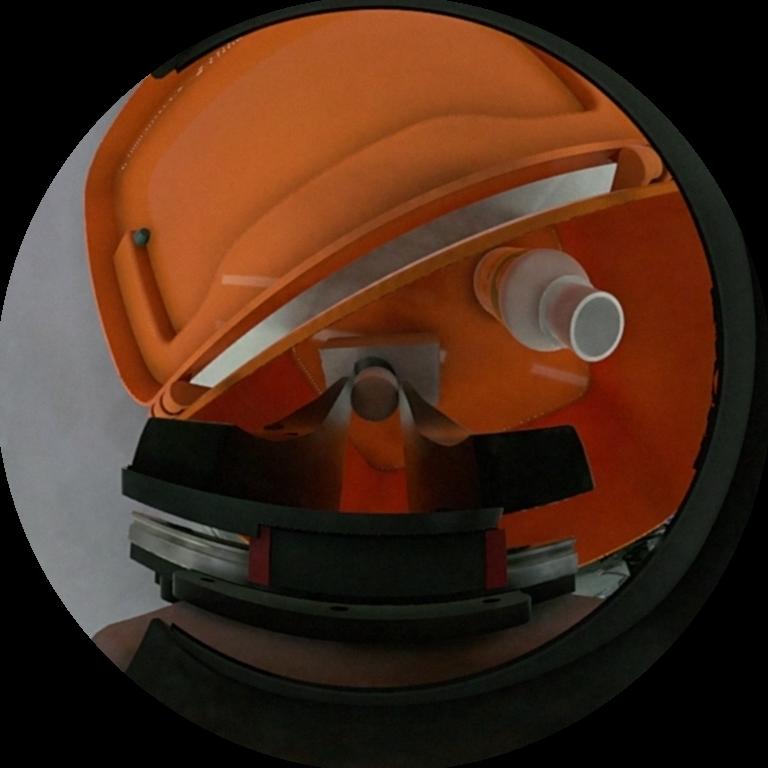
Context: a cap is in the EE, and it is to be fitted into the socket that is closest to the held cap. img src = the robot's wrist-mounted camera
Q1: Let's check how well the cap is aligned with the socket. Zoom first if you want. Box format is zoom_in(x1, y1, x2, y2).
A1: zoom_in(320, 320, 430, 430)
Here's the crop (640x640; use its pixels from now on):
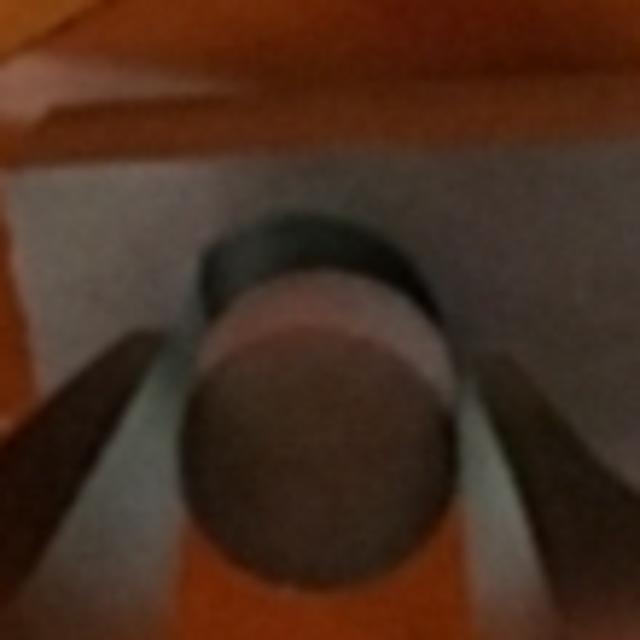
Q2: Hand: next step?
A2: Tilt the cap's rear end 2.5 degrees left and 12.8 degrees away from the camera, pivoting on its leading end. Move the cap 3.7 mm left and 4.1 mm toward the camera. Then guide it straight in.
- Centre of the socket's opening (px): [307, 336]
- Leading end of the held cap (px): [323, 401]
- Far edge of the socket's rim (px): [274, 446]
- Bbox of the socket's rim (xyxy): [175, 210, 442, 452]
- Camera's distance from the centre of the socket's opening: 16.8 cm
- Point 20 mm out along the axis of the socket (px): [276, 431]
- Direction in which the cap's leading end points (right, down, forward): [0.01, -0.29, 0.96]
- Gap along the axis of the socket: 5.1 mm
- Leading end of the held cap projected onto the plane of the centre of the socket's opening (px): [330, 378]
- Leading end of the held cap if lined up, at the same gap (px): [300, 358]
